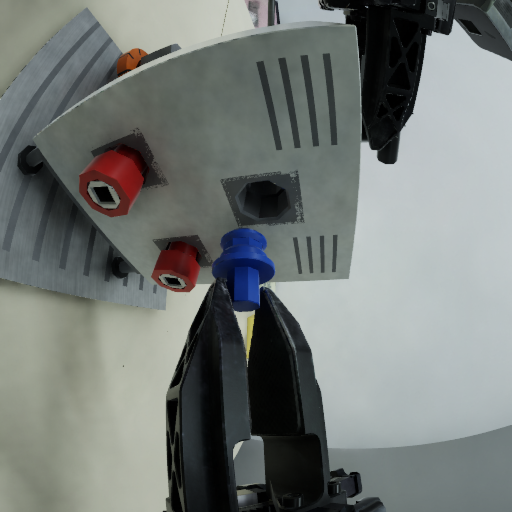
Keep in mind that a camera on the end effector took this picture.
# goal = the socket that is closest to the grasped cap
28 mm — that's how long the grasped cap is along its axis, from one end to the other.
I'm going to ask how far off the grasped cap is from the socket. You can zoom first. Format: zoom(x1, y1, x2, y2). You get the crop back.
zoom(150, 140, 380, 370)
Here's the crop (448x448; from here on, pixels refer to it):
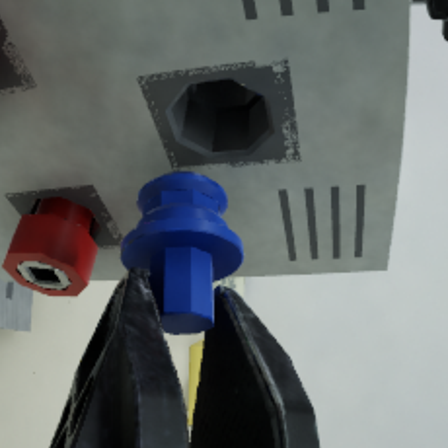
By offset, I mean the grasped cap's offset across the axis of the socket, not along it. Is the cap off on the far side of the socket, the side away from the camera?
Yes
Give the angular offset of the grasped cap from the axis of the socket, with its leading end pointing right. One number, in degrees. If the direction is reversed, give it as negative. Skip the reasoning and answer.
-7
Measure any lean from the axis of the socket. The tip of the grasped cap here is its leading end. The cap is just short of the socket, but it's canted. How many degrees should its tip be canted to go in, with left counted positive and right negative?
-7°
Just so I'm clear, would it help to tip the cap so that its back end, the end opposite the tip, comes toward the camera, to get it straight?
Yes
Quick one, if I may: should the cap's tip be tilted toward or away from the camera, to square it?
Away
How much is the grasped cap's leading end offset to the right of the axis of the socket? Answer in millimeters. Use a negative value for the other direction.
-5.5
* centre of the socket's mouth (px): (220, 119)
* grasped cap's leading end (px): (182, 192)
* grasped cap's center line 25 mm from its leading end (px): (181, 309)
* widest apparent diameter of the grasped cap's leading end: 85 px
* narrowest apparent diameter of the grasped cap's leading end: 49 px
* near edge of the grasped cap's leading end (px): (185, 166)
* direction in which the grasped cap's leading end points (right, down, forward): [-0.02, -0.85, 0.52]
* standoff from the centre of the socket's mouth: 11.0 mm
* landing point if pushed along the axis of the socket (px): (188, 154)
